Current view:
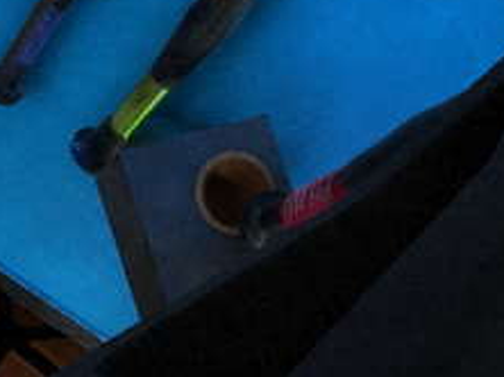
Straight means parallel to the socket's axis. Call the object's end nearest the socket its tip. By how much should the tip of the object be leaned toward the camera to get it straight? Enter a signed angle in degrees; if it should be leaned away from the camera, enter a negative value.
-5°
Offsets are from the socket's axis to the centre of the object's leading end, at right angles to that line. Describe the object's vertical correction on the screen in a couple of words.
Move it up
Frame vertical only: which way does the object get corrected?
Toward the top
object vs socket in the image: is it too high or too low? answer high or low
low
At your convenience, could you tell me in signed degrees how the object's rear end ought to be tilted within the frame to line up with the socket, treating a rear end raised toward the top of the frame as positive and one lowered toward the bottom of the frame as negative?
-2°
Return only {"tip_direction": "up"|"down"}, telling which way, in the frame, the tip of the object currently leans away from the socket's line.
{"tip_direction": "down"}
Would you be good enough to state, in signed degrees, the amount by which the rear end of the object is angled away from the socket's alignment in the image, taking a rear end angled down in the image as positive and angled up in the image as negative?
-2°
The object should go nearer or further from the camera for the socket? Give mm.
Nearer, 2 mm.
